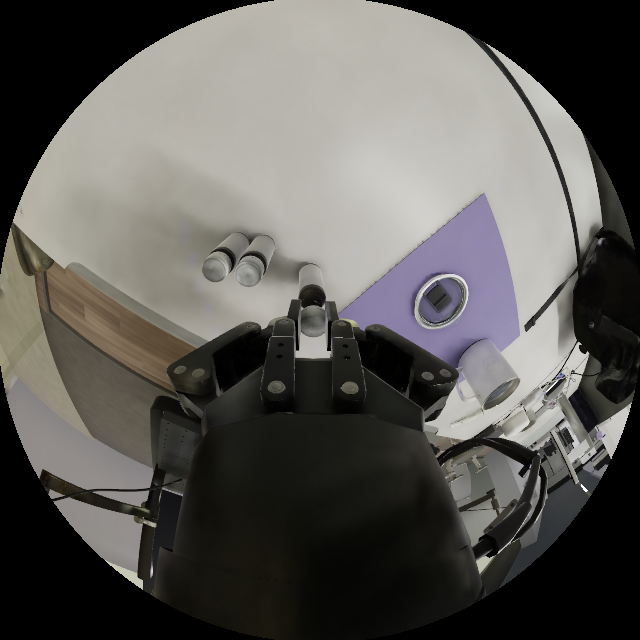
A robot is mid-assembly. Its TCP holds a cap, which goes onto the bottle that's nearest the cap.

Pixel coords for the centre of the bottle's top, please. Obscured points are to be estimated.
(312, 304)
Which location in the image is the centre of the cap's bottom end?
(313, 316)
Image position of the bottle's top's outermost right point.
(322, 304)
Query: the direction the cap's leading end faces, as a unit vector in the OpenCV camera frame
[-0.01, -0.61, 0.79]
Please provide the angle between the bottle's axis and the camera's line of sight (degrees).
31
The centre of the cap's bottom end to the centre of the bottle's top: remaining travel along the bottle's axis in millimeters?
14 mm
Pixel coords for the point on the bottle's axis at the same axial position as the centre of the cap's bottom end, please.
(313, 314)
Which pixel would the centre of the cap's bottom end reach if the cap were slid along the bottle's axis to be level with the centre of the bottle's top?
(312, 306)
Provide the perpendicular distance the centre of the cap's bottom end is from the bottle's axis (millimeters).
2
